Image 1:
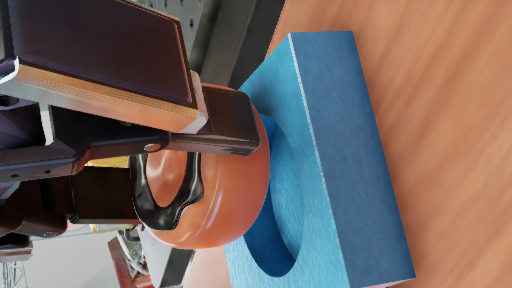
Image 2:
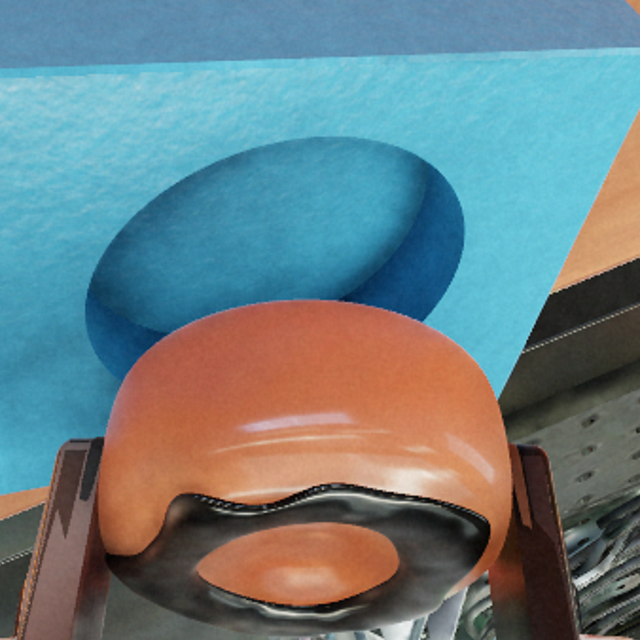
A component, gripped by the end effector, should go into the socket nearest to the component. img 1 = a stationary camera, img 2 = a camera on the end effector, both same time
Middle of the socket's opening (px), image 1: (265, 195)
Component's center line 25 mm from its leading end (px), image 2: (306, 565)
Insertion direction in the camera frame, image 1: [0.91, -0.08, 0.41]
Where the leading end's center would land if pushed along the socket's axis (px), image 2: (283, 342)
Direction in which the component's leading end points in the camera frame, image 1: [0.77, 0.05, 0.64]
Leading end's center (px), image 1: (221, 166)
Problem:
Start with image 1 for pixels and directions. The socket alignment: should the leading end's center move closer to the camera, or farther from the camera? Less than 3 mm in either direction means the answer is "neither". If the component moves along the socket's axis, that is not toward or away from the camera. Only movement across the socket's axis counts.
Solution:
Closer
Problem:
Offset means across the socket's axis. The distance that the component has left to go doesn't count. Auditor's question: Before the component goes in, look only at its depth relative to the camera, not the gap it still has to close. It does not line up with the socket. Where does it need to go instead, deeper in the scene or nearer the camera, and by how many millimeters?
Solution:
Nearer the camera, 4.6 mm
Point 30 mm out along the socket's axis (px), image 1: (189, 204)
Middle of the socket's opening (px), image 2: (285, 289)
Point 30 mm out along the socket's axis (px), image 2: (346, 450)
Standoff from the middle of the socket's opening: 14.4 mm
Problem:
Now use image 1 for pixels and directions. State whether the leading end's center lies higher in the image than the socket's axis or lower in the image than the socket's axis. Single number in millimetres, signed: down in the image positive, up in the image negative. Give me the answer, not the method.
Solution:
-12.8
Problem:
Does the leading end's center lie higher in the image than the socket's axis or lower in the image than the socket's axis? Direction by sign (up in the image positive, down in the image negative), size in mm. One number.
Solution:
12.8
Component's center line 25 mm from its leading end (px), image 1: (165, 164)
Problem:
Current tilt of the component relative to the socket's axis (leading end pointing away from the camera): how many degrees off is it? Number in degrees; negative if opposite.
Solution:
17
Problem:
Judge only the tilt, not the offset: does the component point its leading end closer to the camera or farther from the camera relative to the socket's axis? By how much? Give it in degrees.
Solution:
Farther, 17°
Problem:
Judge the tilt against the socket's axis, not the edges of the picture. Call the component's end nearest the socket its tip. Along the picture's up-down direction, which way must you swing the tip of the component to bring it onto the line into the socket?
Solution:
Upward
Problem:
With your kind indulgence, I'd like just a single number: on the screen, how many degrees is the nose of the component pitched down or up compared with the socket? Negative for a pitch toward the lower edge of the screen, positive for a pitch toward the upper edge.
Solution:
-6°
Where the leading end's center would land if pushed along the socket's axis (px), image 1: (256, 162)
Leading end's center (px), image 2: (308, 412)
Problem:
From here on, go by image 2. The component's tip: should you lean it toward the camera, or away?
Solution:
toward
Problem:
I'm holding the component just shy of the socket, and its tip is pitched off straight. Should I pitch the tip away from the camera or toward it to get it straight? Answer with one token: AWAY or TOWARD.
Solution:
TOWARD
